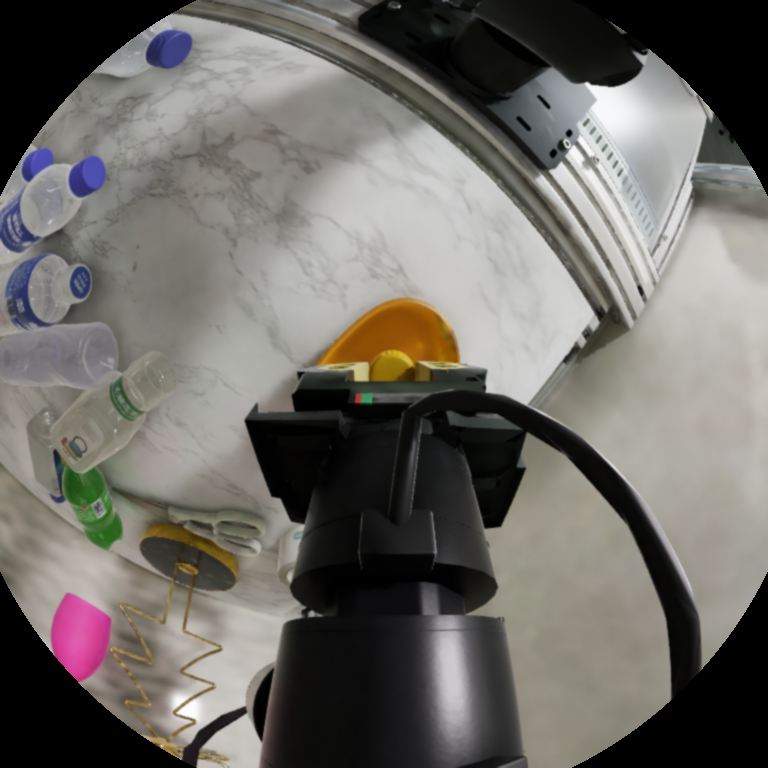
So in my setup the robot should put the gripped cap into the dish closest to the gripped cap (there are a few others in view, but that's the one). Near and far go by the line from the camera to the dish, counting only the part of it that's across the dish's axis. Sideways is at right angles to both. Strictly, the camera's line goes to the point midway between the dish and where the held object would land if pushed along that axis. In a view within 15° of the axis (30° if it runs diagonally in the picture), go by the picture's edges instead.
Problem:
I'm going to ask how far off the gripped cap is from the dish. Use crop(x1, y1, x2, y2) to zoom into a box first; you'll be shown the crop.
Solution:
crop(230, 200, 530, 500)
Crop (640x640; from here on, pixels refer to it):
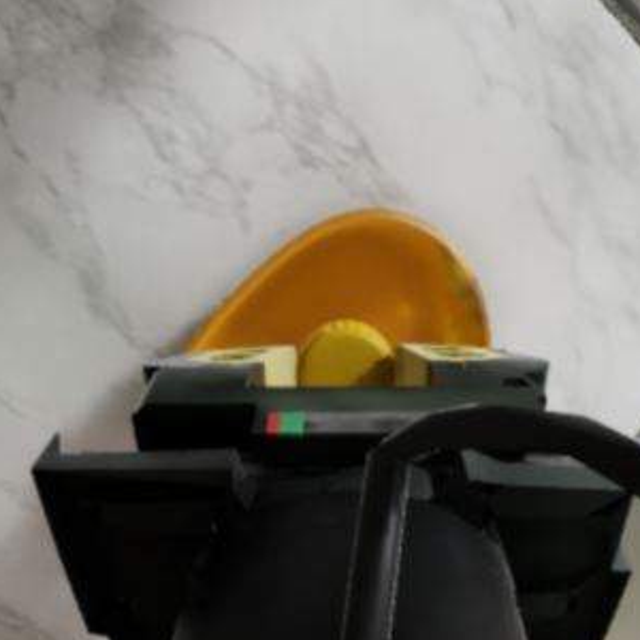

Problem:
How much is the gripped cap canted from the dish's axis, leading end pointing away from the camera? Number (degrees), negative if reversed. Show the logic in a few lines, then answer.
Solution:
Leading end at [345, 368]
10 mm back along its center line: [345, 377]
If it were straight, that would be at [351, 381]
The difference has a component of 6.0 px toward the camera
At about 3.0 px/mm, that's 6.0 / 3.0 = 2.0 mm
Its back end leans asin(2.0 / 10) = 12° that way, so its leading end points away from the camera
So: 12

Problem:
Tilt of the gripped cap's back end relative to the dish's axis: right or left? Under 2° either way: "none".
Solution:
Left

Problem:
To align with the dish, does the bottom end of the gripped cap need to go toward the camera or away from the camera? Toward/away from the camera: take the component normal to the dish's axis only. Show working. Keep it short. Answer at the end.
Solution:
Leading end at [345, 368], dish at [344, 383]
Gap along the axis ≈ 6.0 mm
Pushed straight in, it lands at [341, 360]
Its miss has a component of 22.4 px toward the camera
Scale that way ≈ 2.77 px/mm
Offset = 22.4 / 2.77 = 8.1 mm
So: Away
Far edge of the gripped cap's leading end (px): [363, 410]
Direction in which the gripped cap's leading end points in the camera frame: [0.02, -0.31, 0.95]
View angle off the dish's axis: 28°
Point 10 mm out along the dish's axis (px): [350, 397]
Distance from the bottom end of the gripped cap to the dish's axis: 8.4 mm
